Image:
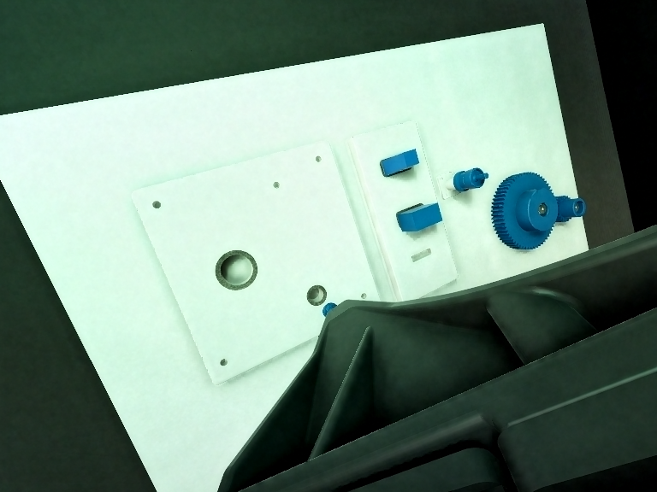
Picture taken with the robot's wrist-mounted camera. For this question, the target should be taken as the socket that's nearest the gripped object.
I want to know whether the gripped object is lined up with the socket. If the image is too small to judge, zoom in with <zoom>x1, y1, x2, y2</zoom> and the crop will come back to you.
<zoom>280, 260, 380, 360</zoom>
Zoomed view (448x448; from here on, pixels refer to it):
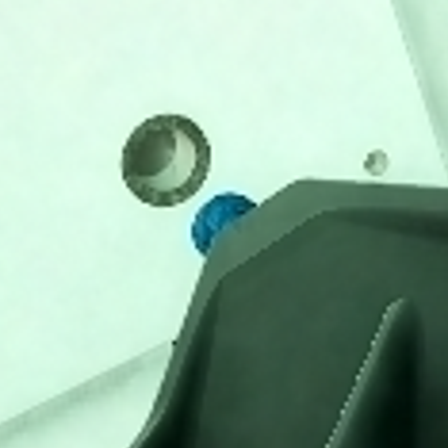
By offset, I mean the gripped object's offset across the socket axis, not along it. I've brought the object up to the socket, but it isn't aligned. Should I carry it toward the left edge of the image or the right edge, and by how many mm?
The right edge, 1.9 mm
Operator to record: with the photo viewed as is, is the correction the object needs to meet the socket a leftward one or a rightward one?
Rightward
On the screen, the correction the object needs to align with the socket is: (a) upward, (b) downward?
(a) upward
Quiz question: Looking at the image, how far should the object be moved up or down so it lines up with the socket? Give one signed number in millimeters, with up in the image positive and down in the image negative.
+1.5 mm
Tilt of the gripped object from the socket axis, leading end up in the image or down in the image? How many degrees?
Hard to tell from this view: probably between 23° up and 19° down. A closer look or another angle would help.
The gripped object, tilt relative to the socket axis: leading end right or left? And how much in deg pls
Hard to tell from this view: somewhere between 21° left and 21° right. I'd look again from closer, or from another side.
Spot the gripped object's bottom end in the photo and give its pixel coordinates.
(224, 226)
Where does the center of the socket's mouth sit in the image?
(166, 160)
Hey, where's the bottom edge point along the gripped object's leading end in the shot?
(224, 262)
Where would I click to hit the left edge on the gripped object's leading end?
(190, 229)
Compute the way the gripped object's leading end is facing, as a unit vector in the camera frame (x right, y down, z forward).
[-0.32, -0.05, 0.95]
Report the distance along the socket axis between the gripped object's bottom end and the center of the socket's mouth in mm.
29.1 mm
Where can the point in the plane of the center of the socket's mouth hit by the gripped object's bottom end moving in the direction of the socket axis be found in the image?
(153, 172)
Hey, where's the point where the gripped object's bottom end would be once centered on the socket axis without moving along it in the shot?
(240, 211)
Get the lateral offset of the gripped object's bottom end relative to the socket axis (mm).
2.4 mm
